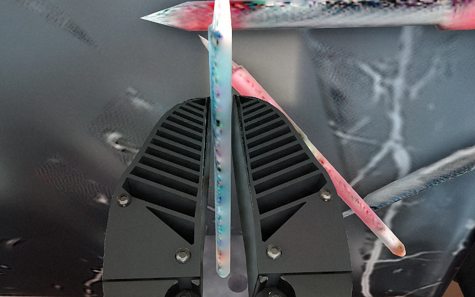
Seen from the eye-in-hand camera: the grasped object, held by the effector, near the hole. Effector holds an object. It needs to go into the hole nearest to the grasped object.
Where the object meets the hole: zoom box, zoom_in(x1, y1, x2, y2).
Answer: zoom_in(180, 197, 280, 297)
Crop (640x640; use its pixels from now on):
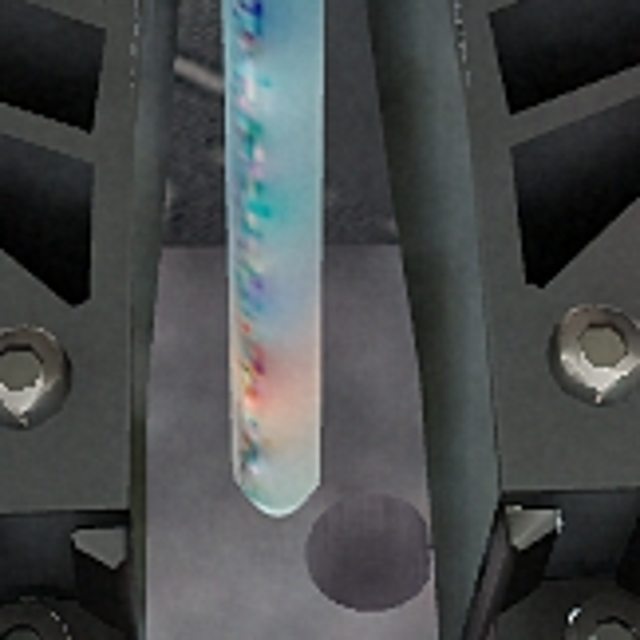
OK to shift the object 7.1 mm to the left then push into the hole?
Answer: Not yet. That move goes the wrong way. Swing the object's rear end 3° to the left and 3° further from the camera, pivoting on its leading end. Move the object 7.1 mm to the right. Then guide it straight in.
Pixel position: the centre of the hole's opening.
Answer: (371,551)
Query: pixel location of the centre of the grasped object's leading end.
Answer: (278,493)
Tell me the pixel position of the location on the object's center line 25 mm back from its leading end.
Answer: (277,323)
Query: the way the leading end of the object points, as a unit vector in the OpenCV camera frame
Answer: [-0.02, 0.72, 0.69]
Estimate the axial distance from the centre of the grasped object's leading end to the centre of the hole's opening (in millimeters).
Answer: 9.8 mm
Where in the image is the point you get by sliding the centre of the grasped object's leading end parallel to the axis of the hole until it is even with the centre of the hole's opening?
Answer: (286,556)
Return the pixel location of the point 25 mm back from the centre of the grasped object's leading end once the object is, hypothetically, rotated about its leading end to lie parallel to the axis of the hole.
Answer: (256,310)
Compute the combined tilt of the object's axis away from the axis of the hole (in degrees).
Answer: 4°
